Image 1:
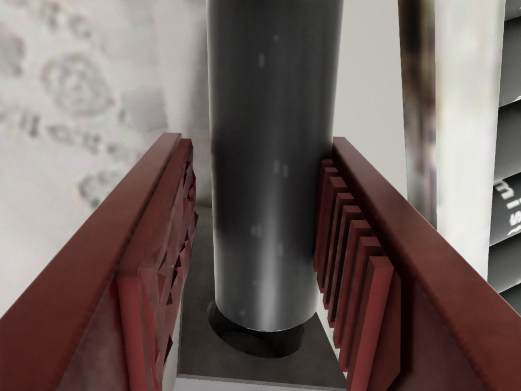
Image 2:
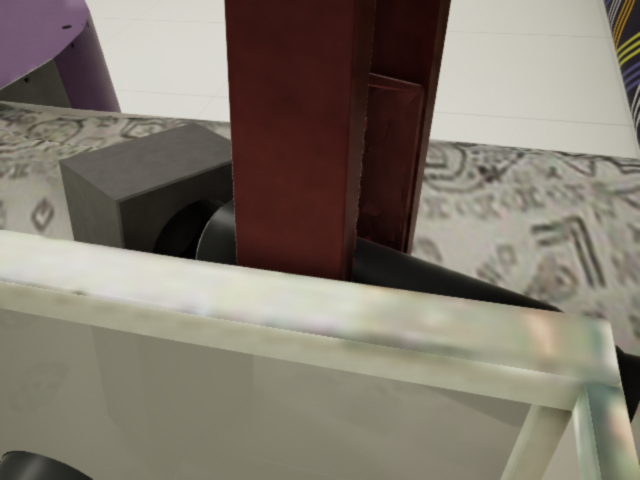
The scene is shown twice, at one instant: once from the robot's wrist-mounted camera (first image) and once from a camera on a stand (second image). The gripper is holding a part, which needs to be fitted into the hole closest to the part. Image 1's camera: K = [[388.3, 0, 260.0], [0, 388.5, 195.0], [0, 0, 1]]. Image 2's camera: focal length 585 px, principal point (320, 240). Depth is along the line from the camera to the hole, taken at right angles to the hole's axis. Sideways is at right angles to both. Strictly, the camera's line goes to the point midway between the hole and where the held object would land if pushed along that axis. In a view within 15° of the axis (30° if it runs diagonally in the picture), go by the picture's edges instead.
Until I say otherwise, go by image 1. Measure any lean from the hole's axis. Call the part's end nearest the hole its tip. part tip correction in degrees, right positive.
-14
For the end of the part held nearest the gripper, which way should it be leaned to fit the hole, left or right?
right
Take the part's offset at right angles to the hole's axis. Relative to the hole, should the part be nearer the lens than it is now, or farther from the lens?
Farther
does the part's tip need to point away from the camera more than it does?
no
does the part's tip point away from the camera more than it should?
yes
